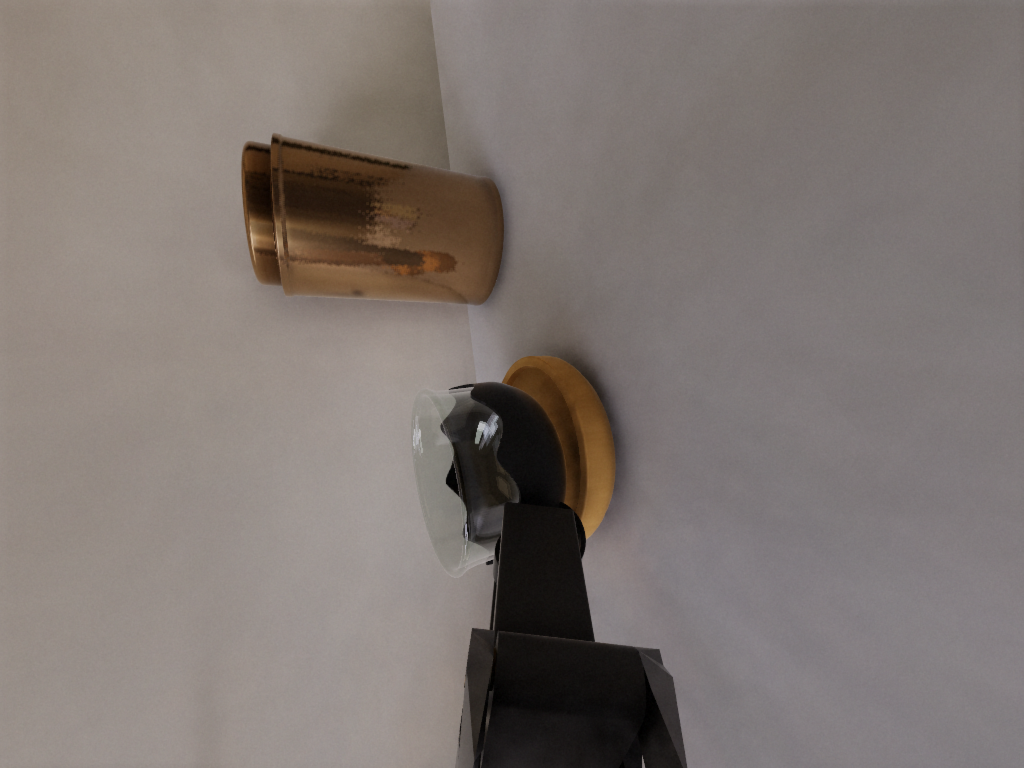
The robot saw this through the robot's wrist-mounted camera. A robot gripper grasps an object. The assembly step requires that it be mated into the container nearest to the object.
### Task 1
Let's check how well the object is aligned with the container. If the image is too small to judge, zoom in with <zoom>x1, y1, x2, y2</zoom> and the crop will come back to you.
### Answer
<zoom>360, 280, 730, 650</zoom>
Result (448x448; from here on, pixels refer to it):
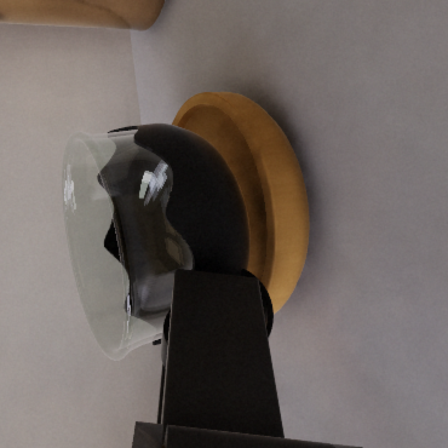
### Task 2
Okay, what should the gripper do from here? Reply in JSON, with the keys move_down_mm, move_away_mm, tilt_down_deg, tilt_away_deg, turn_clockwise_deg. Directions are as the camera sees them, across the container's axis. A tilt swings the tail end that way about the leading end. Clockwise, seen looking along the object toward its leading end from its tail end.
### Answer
{"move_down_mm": -3.3, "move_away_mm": 9.3, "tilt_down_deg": -4, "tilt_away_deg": 0, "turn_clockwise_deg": 0}
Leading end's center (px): (210, 214)
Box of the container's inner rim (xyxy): [165, 104, 266, 315]
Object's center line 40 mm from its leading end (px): (110, 237)
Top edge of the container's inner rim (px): (192, 106)
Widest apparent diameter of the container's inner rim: 212 px
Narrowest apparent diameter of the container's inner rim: 96 px
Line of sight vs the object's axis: 63°
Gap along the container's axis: 3.3 mm
